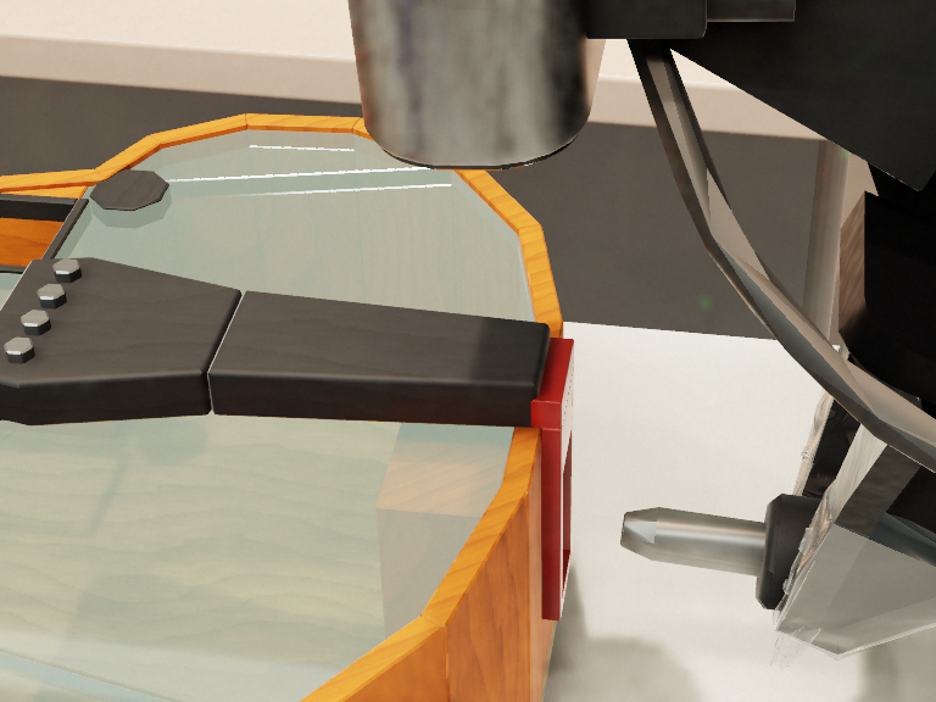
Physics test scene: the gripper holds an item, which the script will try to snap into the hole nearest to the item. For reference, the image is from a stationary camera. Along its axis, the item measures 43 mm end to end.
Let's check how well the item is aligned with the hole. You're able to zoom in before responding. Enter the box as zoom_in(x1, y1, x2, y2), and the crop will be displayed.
zoom_in(500, 310, 850, 660)
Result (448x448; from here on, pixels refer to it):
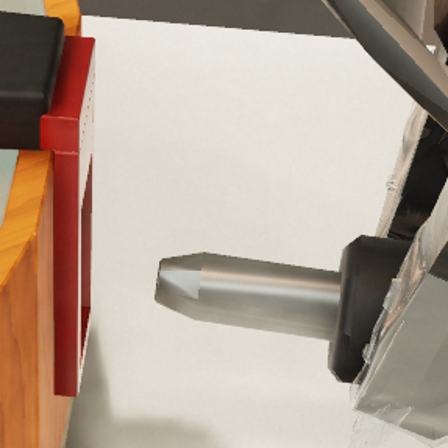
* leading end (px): (156, 280)
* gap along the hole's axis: 9.1 mm
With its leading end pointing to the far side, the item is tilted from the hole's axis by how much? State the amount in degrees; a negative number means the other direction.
-1
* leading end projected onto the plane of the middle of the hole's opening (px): (79, 273)
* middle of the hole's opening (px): (85, 259)
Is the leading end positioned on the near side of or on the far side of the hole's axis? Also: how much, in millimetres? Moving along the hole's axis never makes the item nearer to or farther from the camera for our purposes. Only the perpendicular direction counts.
Unclear from this view: probably between 17.0 mm to the near side and 5.0 mm to the near side. A closer look or another angle would help.
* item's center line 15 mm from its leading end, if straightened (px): (285, 291)
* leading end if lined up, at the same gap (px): (160, 266)
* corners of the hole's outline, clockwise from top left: (91, 154), (88, 306), (79, 362), (81, 209)
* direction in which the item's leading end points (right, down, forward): [-0.98, -0.14, 0.11]
